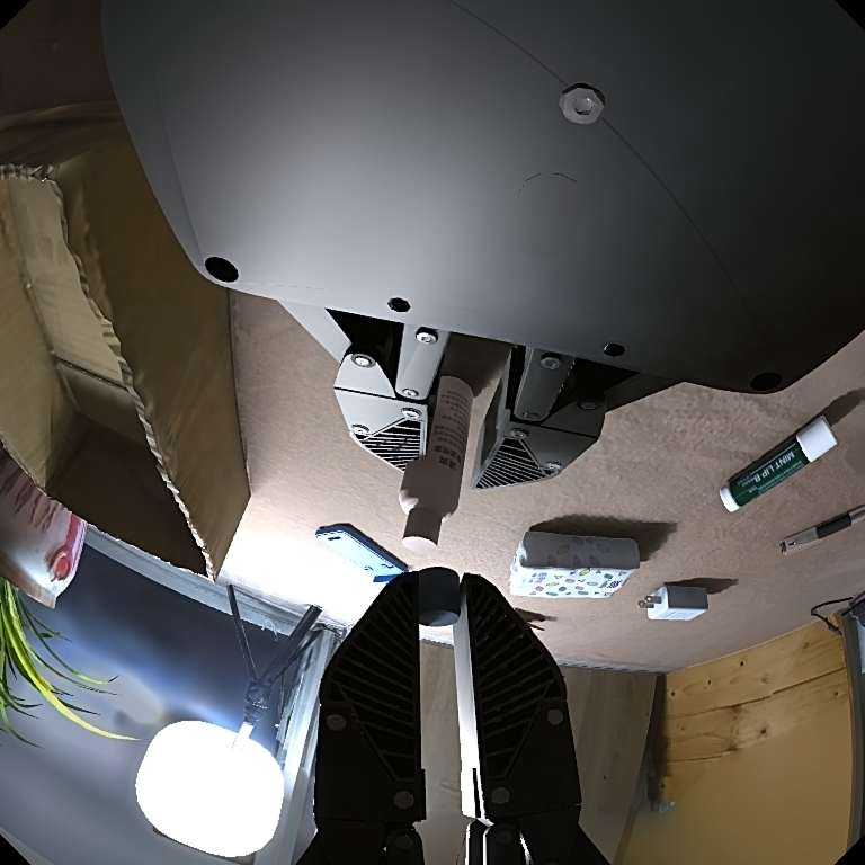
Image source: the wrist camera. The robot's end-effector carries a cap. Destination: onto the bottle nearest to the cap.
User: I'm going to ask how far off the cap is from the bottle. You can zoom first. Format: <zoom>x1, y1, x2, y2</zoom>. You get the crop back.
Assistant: <zoom>360, 520, 500, 660</zoom>
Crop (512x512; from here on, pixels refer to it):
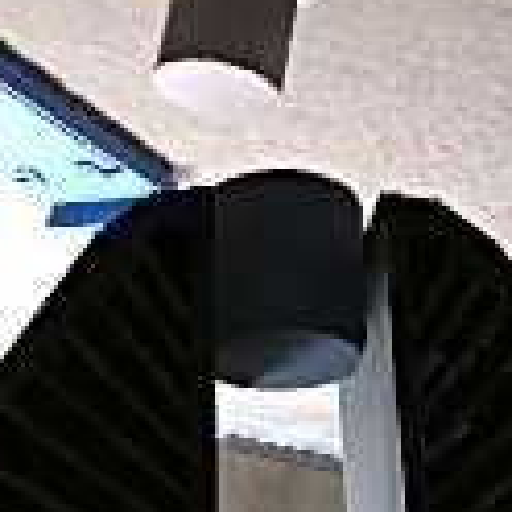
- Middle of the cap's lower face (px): (277, 208)
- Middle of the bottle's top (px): (216, 90)
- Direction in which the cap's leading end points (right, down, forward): [-0.03, -0.65, 0.76]
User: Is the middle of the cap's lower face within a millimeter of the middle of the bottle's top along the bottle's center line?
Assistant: No
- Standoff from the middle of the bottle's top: 8.1 mm
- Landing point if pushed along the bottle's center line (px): (290, 126)
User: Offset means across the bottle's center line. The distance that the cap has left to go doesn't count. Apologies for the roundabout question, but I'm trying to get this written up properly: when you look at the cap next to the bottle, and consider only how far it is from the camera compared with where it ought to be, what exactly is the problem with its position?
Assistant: It's too far from the camera
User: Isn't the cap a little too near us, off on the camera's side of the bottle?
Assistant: No
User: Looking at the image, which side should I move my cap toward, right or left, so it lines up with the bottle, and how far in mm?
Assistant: Left, 7.1 mm
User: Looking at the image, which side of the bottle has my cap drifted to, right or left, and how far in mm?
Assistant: Right, 7.1 mm
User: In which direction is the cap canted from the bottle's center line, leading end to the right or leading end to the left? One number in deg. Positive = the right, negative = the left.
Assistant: -9.9
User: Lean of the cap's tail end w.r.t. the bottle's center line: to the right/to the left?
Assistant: Right
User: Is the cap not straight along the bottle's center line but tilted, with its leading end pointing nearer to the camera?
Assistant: No
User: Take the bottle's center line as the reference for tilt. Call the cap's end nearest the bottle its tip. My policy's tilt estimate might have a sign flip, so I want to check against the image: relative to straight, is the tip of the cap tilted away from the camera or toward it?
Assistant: The tip is tilted away from the camera.
